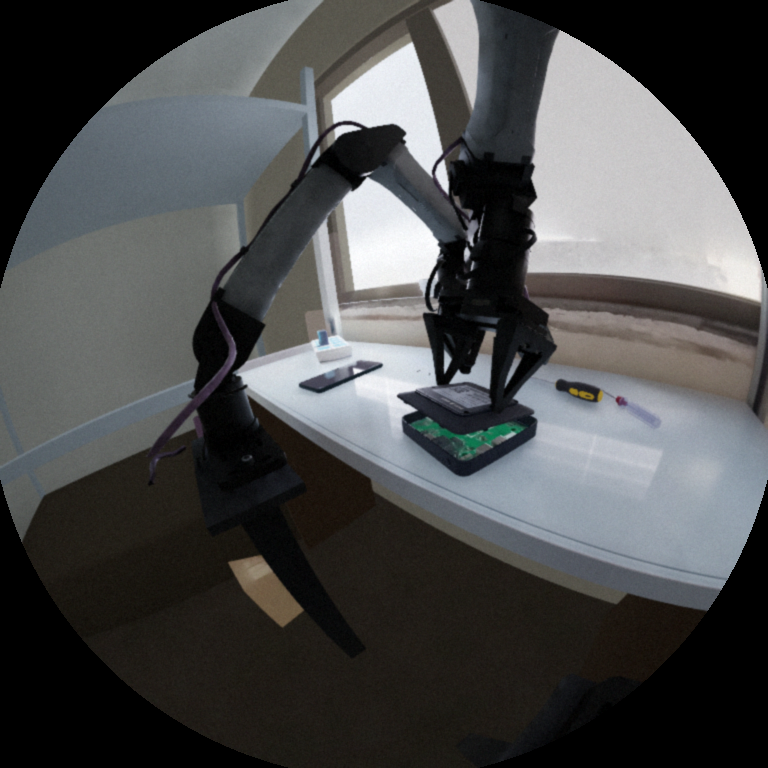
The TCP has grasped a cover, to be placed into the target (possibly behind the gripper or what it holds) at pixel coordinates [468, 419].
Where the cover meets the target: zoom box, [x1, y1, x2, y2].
[280, 290, 570, 580]
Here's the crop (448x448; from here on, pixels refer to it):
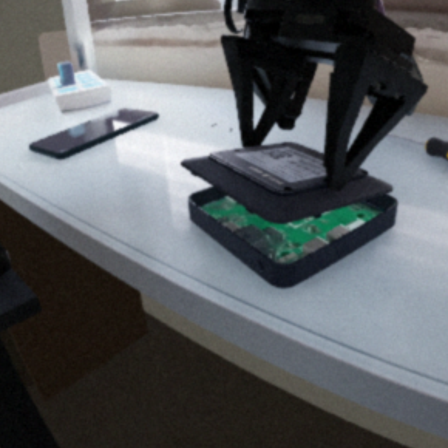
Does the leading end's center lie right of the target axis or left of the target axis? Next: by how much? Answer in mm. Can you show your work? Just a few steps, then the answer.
Leading end at (285, 180), target at (291, 199)
Gap along the axis ≈ 16.3 mm
Pushed straight in, it lands at (285, 202)
Its miss has a component of 6.0 px left
Scale that way ≈ 1.46 px/mm
Offset = 6.0 / 1.46 = 4.1 mm
Answer: left, 4.1 mm
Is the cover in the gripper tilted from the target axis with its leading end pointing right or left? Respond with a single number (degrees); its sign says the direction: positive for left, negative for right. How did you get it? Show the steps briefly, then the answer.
Leading end at (285, 180)
10 mm back along its center line: (287, 165)
If it were straight, that would be at (285, 166)
The difference has a component of 1.8 px right
At about 1.53 px/mm, that's 1.8 / 1.53 = 1.2 mm
Its upper end leans asin(1.2 / 10) = 7° that way, so its leading end points left
Answer: +7
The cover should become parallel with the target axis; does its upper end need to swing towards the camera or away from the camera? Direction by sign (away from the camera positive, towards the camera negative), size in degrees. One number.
-6
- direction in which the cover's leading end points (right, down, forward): [-0.02, 0.96, 0.28]
